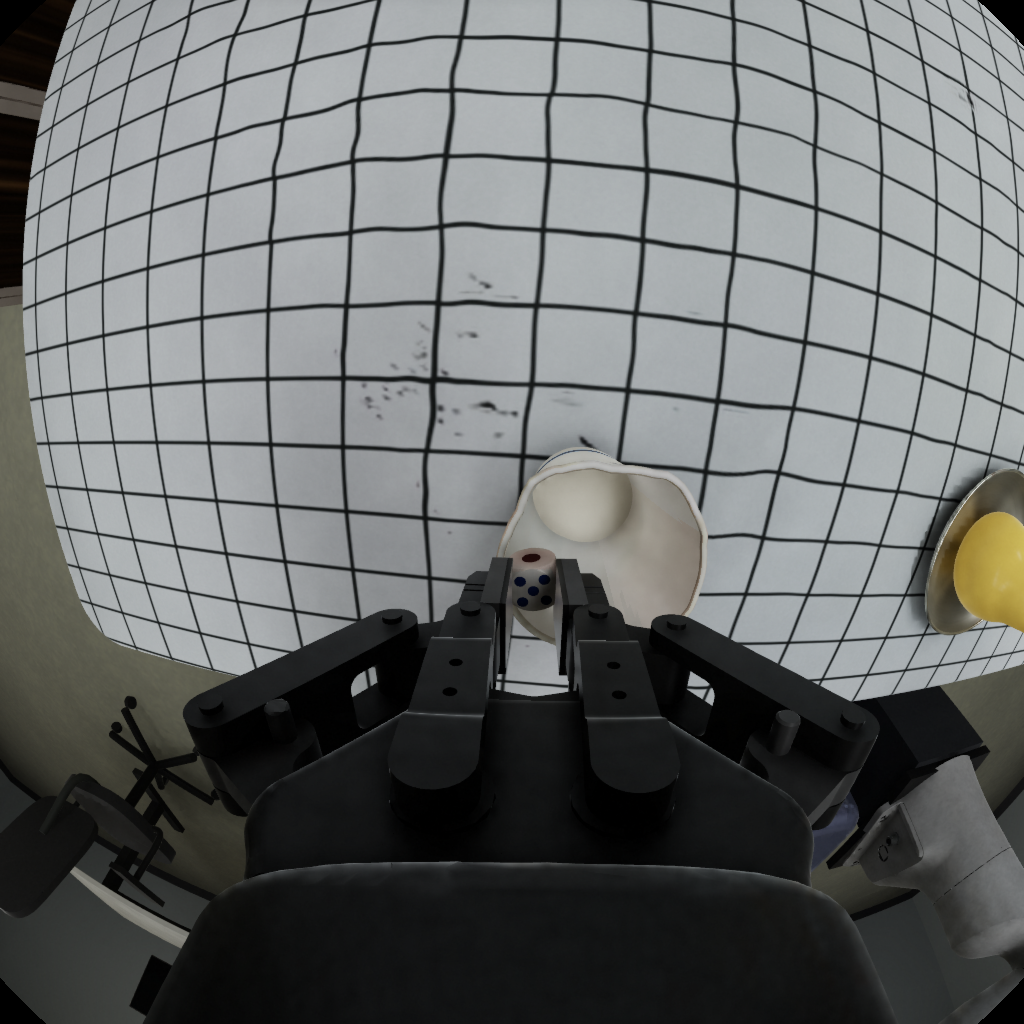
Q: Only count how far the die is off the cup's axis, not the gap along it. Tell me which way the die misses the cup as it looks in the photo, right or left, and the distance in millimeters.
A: Left, 26 millimeters
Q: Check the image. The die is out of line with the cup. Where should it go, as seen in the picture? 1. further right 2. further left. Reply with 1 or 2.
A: 1
